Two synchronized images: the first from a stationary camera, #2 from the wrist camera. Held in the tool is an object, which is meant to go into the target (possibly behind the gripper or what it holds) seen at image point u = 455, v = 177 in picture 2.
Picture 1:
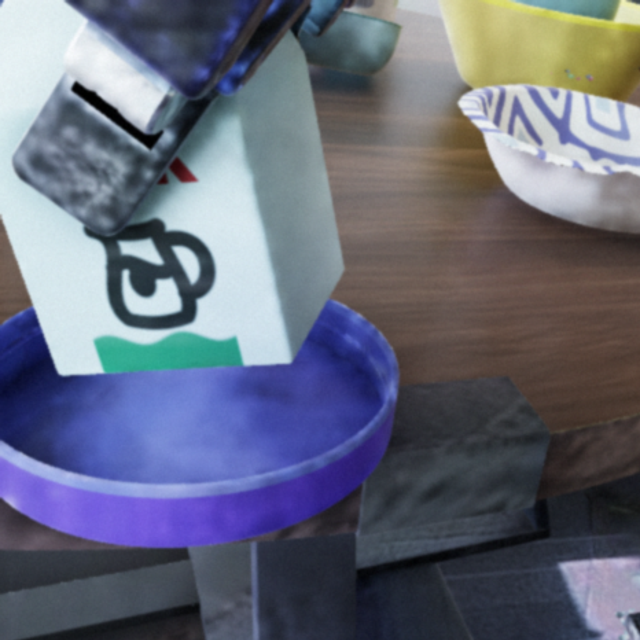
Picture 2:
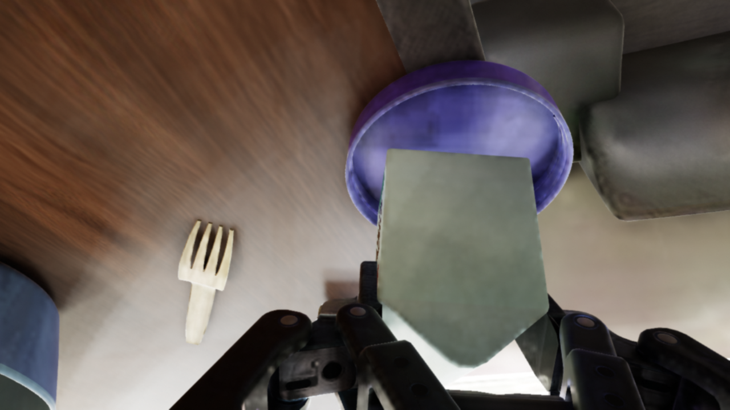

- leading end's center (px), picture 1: (217, 318)
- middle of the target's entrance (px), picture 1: (198, 362)
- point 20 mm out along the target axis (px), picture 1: (198, 286)
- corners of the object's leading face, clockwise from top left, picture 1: (56, 378), (158, 282), (346, 271), (292, 365)
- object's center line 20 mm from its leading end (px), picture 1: (195, 238)
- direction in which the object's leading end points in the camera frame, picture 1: [0.08, 0.89, 0.44]
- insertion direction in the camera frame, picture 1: [-0.18, 0.87, 0.46]
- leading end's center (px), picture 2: (444, 188)
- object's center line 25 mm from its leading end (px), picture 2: (446, 244)
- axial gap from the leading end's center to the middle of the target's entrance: 9.1 mm
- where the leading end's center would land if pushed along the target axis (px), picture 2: (442, 172)
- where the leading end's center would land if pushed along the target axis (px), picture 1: (216, 352)
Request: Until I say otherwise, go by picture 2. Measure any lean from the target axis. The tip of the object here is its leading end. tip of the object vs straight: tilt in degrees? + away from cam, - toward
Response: -14°
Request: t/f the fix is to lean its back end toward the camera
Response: true
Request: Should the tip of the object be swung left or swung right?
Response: It should be swung left.
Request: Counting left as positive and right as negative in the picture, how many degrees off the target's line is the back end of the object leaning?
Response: 5°
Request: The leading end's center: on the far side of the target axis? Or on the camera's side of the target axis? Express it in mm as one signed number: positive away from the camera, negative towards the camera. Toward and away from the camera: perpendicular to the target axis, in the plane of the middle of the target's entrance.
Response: -3.9
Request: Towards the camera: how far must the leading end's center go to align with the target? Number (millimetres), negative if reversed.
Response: -3.9
